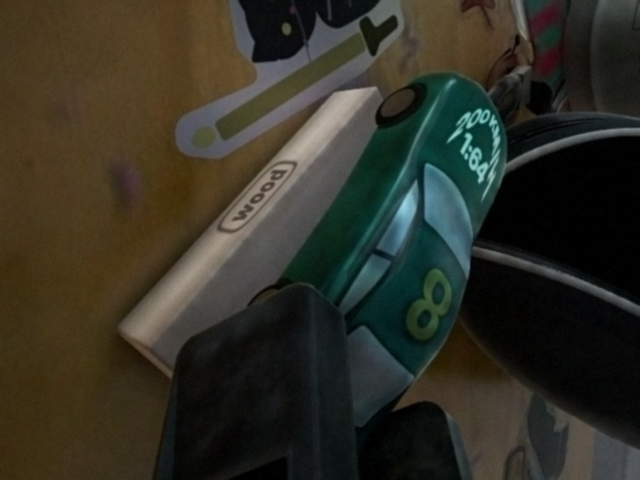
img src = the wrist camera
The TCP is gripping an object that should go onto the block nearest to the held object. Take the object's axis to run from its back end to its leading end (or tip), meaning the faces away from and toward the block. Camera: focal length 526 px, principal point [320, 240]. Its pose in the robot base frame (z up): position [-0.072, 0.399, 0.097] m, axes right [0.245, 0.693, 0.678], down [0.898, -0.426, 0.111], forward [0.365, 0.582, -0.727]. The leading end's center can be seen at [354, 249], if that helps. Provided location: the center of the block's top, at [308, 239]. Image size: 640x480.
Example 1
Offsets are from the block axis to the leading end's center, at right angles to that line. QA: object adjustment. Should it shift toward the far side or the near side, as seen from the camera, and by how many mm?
Far side, 5.5 mm
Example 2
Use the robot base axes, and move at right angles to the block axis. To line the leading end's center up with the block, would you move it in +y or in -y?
+y
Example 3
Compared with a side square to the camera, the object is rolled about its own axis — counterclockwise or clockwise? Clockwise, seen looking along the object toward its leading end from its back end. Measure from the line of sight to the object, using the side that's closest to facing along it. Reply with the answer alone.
clockwise
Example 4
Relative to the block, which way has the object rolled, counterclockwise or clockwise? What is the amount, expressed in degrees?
6 deg counterclockwise
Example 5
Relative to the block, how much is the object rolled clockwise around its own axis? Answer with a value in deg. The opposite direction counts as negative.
-6
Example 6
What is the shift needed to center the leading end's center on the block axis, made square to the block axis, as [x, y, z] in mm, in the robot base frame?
[2.7, 4.9, 0.0]
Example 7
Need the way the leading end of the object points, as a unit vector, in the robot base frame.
[0.04, 0.02, -1.00]
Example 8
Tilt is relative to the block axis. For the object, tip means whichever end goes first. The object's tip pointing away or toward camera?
away
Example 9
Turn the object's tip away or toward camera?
toward
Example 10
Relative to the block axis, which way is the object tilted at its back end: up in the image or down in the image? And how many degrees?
1 deg up
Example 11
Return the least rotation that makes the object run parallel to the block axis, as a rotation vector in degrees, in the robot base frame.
[-1, 2, 0]
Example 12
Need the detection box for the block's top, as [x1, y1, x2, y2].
[143, 83, 417, 423]
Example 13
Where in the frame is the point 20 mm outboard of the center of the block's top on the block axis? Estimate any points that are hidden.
[380, 251]
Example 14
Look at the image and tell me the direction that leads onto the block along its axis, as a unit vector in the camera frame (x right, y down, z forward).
[-0.68, -0.11, 0.73]
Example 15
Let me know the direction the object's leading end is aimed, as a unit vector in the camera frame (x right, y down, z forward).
[-0.66, -0.08, 0.75]
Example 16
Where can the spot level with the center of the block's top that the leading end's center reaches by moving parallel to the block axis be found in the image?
[288, 238]
